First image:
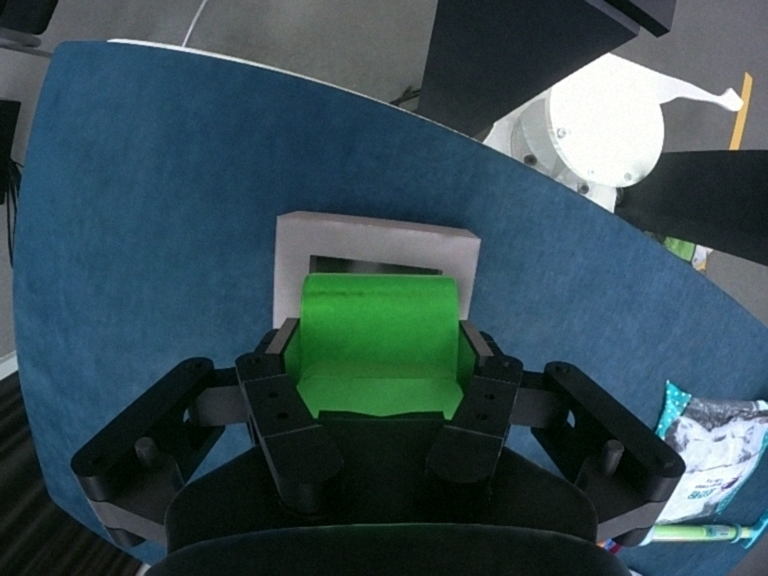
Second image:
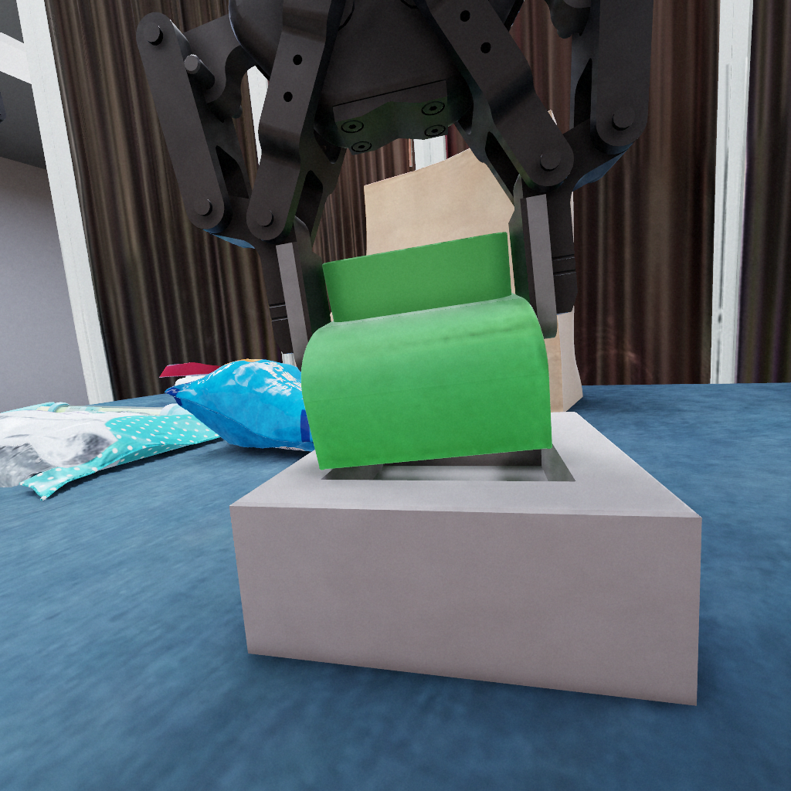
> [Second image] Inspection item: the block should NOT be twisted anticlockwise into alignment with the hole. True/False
True
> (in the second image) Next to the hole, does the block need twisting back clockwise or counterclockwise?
clockwise
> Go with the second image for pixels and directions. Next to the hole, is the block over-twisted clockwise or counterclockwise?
counterclockwise
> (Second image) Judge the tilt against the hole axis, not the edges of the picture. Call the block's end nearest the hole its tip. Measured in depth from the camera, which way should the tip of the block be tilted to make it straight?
Toward the camera
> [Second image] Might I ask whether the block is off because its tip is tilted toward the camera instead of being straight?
No
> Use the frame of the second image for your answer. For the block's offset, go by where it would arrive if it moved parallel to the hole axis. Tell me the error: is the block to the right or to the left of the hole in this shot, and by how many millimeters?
To the left, 5.1 millimeters
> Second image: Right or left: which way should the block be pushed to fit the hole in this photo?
It should be pushed to the right.
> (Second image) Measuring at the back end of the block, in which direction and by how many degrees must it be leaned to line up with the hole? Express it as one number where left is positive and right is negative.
-4°
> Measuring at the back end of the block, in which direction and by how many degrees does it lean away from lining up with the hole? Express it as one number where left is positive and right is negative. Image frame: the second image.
+4°
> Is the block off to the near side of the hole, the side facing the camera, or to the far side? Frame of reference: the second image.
far
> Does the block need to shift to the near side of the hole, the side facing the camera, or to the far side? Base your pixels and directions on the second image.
near
